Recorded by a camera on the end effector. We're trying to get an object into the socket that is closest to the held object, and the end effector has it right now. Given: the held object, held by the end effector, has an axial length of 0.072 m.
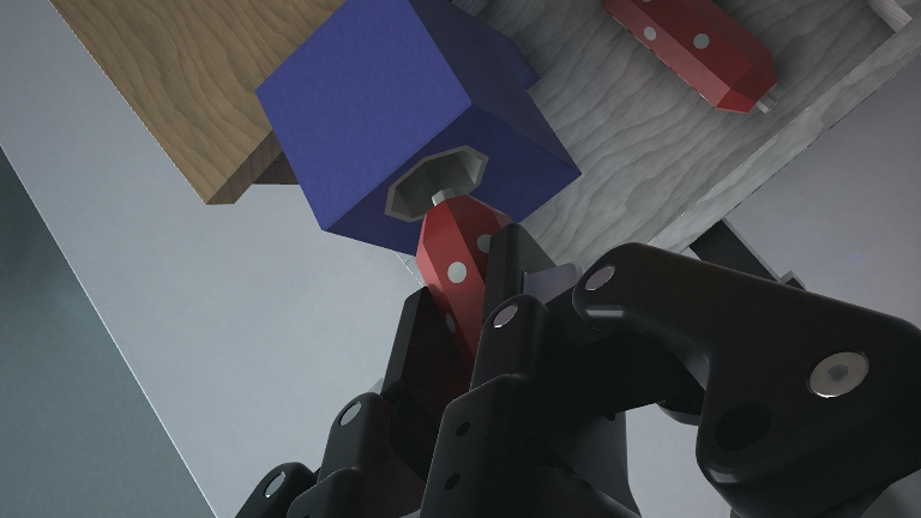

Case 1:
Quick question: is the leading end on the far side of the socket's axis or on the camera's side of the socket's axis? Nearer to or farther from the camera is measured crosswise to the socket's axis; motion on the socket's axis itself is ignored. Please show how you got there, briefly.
Leading end at [441, 194], socket at [436, 185]
Gap along the axis ≈ 4.2 mm
Pushed straight in, it lands at [433, 180]
Its miss has a component of 5.9 px towards the camera
Scale that way ≈ 2.06 px/mm
Offset = 5.9 / 2.06 = 2.9 mm
Answer: camera's side
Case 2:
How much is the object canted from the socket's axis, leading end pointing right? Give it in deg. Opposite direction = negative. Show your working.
Leading end at [441, 194]
20 mm back along its center line: [476, 268]
If it were straight, that would be at [481, 263]
The difference has a component of 6.7 px left
At about 4.46 px/mm, that's 6.7 / 4.46 = 1.5 mm
Its back end leans asin(1.5 / 20) = 4° that way, so its leading end points right
Answer: 4
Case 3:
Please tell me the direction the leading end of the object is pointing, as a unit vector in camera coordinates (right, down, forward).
[-0.40, -0.86, 0.31]
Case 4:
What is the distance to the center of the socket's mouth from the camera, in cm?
19.3 cm
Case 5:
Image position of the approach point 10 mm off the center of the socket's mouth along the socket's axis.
[455, 218]
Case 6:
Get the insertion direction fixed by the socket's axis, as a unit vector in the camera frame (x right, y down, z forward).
[-0.45, -0.80, 0.40]
